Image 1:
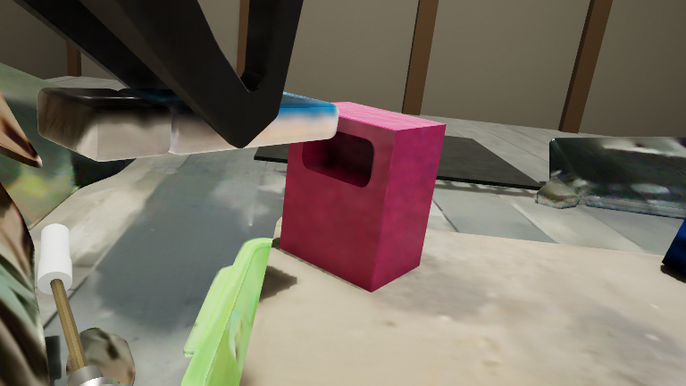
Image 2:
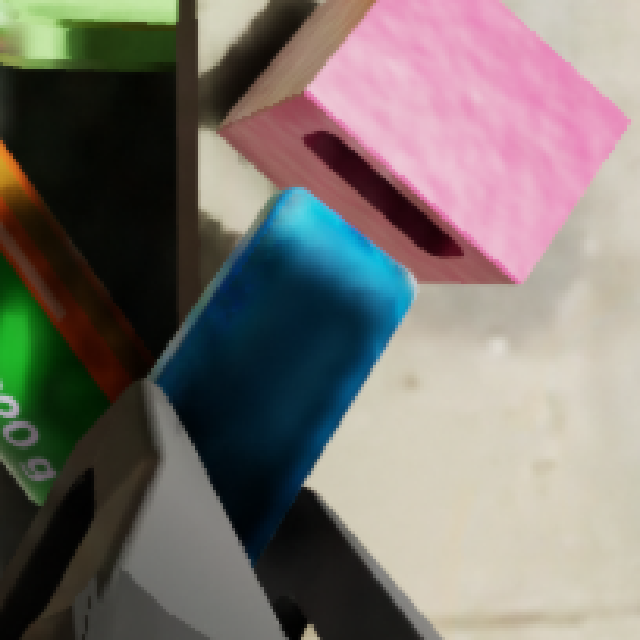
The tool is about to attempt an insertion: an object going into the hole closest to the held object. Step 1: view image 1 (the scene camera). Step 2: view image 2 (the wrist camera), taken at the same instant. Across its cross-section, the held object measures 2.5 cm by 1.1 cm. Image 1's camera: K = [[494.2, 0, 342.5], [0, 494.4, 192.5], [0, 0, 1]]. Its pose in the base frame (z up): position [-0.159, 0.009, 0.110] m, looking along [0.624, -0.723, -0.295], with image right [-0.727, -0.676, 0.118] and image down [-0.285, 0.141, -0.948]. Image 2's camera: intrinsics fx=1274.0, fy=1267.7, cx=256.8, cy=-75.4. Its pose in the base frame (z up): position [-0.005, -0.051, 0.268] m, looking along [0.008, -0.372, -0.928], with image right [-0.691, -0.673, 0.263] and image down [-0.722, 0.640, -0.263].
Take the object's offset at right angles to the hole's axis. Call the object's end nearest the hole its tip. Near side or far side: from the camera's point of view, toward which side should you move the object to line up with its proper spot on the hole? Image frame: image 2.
Far side
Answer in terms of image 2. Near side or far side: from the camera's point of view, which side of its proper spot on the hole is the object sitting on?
Near side
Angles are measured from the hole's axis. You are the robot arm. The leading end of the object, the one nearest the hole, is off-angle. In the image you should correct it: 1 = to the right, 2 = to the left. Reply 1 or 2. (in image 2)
1
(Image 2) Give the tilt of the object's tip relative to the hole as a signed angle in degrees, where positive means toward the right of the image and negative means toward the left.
-4°
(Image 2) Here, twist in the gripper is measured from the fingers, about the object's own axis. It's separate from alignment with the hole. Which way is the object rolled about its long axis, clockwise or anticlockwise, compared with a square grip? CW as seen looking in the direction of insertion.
anticlockwise
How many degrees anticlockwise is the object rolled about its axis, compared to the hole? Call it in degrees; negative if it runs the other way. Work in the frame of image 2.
-1
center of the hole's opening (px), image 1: (335, 155)
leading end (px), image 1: (309, 114)
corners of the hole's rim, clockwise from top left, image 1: (305, 122), (375, 141), (368, 190), (300, 166)
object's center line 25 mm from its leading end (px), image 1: (254, 116)
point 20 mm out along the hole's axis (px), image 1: (295, 161)
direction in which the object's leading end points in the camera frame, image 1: [0.56, -0.15, 0.82]
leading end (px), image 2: (351, 232)
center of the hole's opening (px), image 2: (381, 195)
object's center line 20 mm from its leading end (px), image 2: (276, 348)
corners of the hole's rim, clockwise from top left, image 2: (296, 138), (328, 127), (472, 256), (430, 258)
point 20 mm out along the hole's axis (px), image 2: (306, 295)
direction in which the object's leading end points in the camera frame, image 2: [0.56, -0.73, 0.40]
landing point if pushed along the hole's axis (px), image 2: (395, 173)
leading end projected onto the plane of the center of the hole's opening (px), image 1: (332, 113)
